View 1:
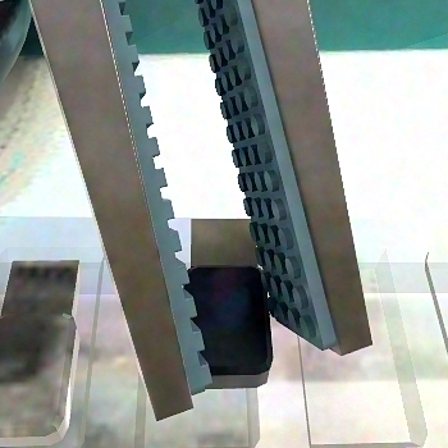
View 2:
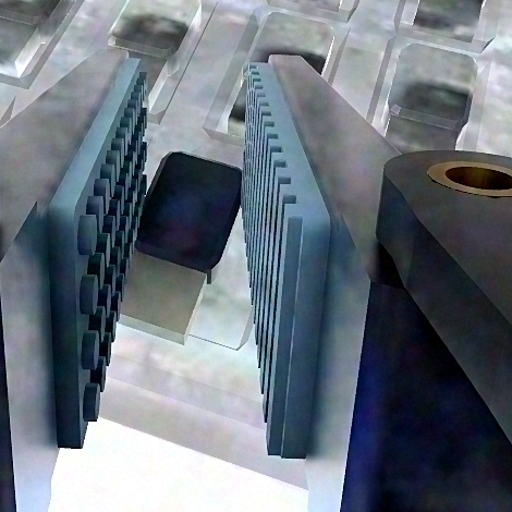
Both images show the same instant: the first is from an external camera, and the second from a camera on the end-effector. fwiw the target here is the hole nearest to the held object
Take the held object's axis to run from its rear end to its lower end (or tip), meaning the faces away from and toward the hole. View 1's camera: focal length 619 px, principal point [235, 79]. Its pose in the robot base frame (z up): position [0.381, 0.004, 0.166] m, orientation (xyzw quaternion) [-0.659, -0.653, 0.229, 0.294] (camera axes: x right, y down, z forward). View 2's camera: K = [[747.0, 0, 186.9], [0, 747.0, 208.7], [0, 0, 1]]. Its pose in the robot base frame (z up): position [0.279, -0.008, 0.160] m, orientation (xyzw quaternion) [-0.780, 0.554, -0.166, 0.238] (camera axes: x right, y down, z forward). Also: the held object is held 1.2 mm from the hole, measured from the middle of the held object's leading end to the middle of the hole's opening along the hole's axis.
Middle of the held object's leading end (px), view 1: [223, 306]
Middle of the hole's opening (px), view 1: [197, 339]
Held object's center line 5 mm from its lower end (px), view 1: [225, 291]
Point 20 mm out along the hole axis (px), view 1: [203, 287]
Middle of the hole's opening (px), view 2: [217, 238]
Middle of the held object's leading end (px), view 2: [179, 253]
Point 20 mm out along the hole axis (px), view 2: [221, 162]
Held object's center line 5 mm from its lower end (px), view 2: [179, 238]
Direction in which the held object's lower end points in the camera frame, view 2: [0.00, 0.49, 0.87]
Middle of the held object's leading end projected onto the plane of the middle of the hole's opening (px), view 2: [179, 257]
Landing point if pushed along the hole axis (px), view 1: [223, 308]
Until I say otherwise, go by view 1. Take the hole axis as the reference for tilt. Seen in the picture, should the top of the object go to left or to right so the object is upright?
right
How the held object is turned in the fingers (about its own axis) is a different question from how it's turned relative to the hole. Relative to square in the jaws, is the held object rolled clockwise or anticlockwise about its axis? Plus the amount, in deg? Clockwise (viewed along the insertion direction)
17.3° clockwise
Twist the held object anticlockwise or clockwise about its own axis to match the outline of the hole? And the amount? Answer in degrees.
0.2° anticlockwise
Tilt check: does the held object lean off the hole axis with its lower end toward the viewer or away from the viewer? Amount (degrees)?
3.6° toward
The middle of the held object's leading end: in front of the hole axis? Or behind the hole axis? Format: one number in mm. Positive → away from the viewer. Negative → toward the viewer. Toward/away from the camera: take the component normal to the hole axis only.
5.9
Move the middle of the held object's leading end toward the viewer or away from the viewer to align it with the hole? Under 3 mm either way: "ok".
Toward
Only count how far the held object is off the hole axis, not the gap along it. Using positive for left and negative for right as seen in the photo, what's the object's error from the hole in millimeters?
-3.7 mm
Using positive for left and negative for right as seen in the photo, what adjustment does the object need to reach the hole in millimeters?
+3.7 mm
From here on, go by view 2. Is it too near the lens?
Yes
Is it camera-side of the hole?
Yes.
